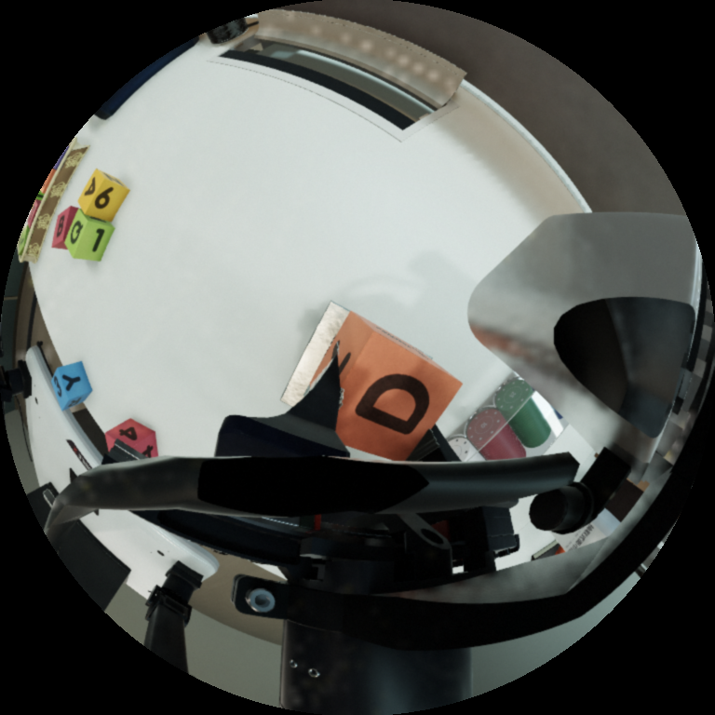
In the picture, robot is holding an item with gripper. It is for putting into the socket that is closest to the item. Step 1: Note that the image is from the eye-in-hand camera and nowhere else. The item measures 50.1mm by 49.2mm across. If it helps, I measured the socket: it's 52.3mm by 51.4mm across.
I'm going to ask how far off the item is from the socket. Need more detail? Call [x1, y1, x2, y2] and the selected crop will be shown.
[220, 200, 500, 480]
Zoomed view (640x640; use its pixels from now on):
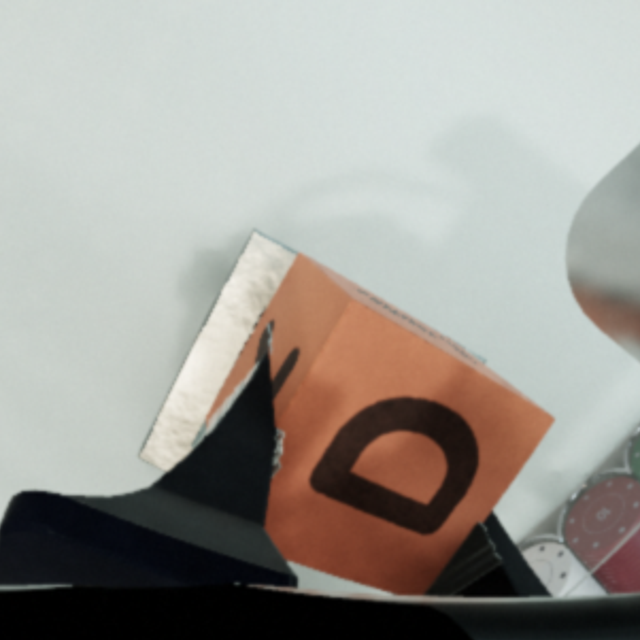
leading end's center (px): (333, 378)
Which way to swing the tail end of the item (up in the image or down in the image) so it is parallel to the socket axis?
up
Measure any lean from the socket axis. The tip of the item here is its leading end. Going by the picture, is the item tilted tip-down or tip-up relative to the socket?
tip-up
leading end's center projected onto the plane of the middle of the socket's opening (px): (328, 362)
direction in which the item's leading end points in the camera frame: [-0.19, -0.33, 0.92]
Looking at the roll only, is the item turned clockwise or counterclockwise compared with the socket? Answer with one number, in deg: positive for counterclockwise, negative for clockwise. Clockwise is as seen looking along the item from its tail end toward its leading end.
-0.9
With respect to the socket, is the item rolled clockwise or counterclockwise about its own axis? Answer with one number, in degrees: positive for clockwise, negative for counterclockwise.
0.9
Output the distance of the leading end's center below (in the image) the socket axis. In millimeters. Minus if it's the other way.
-17.0
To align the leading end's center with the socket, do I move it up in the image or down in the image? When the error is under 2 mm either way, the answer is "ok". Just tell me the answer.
down
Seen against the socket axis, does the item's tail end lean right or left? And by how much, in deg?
9.5° right
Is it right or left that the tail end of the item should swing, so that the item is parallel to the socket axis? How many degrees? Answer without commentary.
9.5° left
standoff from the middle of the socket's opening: 22.6 mm
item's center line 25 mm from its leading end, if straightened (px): (340, 402)
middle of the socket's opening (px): (301, 417)
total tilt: 13.3°
